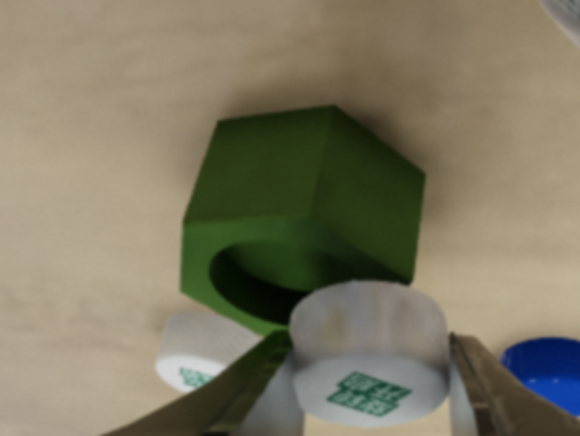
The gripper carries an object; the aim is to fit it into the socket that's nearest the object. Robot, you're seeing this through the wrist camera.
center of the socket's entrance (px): (288, 288)
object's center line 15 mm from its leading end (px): (368, 394)
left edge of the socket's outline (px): (208, 272)
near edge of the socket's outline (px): (292, 242)
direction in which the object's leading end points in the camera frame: [-0.03, -0.77, 0.64]
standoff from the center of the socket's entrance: 3.6 mm
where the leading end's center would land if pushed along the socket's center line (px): (371, 308)
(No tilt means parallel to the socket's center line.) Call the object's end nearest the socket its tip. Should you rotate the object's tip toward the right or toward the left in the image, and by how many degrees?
Toward the right, 7°
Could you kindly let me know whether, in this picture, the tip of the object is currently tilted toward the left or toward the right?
The tip is tilted toward the left.
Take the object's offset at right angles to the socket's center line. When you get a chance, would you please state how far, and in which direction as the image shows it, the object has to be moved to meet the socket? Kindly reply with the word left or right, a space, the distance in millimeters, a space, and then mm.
left 16.5 mm
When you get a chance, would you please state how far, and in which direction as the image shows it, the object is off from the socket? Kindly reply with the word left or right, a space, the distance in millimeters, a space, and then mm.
right 16.5 mm
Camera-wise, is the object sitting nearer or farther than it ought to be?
farther
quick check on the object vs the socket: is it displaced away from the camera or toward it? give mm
away from the camera, 2.0 mm
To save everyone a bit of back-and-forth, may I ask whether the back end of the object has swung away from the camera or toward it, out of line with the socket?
Toward
